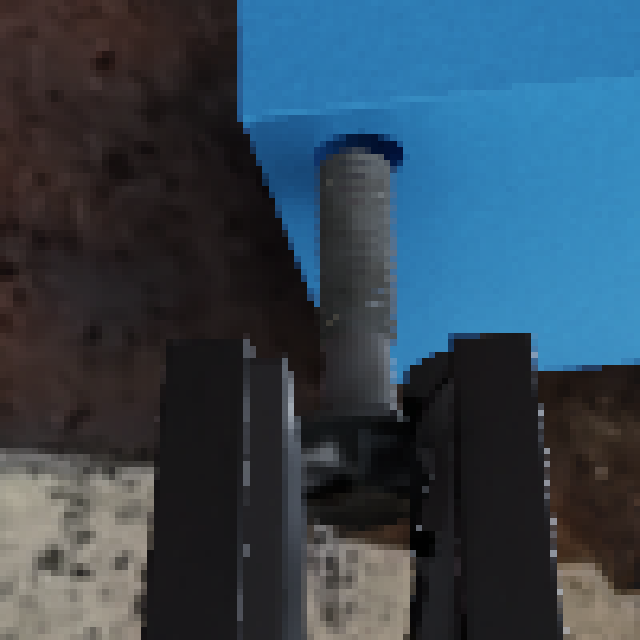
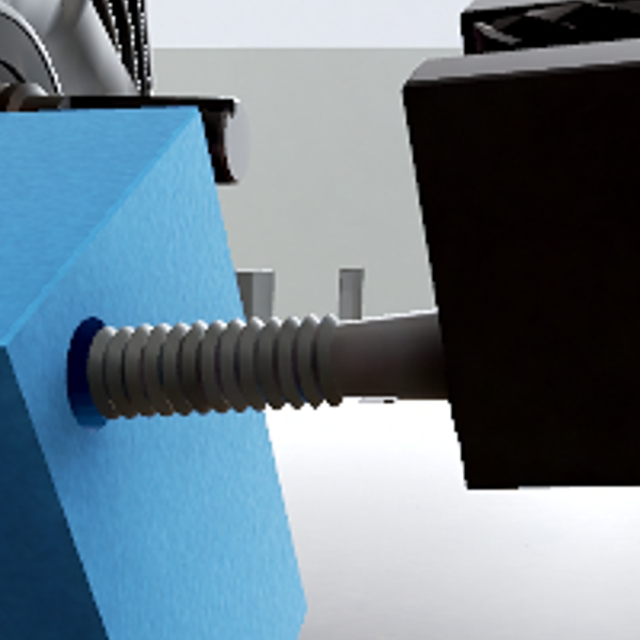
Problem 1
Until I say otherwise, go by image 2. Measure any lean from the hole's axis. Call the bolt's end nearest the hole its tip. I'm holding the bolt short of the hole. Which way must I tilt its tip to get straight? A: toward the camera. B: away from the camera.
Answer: A
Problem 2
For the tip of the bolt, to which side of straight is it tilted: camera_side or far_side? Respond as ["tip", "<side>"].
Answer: ["tip", "far_side"]
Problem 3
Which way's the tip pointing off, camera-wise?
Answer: Away from the camera.
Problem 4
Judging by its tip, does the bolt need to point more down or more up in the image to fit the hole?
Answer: up
